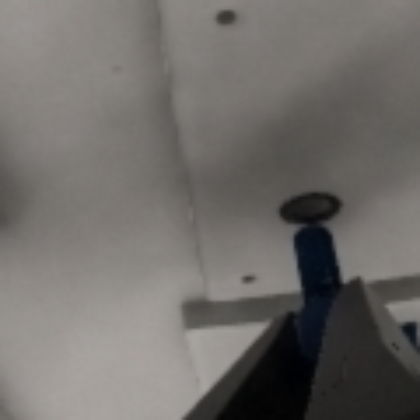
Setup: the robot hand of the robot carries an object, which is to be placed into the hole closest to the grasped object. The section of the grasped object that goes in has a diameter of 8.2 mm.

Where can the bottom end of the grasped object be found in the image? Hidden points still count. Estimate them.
[312, 237]
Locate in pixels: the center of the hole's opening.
[310, 209]
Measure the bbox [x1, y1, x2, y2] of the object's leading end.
[292, 224, 331, 249]
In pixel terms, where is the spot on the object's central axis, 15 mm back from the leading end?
[324, 293]
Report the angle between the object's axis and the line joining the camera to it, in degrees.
50
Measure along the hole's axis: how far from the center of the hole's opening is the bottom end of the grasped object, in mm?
3.7 mm
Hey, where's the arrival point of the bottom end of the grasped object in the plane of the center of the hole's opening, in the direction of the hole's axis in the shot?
[309, 222]
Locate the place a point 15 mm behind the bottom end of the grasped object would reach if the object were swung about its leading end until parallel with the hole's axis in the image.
[324, 300]
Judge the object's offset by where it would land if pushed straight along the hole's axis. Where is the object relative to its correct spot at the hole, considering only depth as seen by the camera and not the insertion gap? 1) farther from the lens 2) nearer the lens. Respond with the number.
1
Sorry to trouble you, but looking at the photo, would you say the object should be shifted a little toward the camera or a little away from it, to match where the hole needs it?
toward
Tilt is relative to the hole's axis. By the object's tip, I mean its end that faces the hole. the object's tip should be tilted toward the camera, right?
yes
